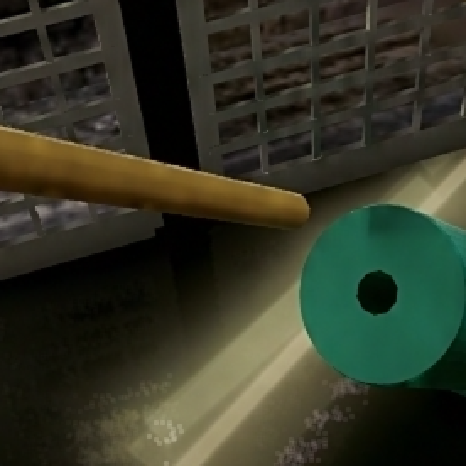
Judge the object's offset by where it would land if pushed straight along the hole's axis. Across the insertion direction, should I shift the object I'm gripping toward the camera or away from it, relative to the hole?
I should shift it toward the camera.

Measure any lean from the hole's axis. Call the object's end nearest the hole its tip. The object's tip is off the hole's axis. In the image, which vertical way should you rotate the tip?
Down

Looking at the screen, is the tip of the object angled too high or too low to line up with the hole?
Too high

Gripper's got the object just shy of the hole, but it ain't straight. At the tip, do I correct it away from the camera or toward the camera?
Away

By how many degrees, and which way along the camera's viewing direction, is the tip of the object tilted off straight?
3° toward the camera

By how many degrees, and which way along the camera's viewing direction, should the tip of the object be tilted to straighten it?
3° away from the camera

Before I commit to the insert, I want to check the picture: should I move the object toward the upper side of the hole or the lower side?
Move it toward the lower side in the picture.

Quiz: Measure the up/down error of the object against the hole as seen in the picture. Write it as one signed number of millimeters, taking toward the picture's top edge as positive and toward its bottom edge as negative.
+7 mm

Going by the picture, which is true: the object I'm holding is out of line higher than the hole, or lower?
higher
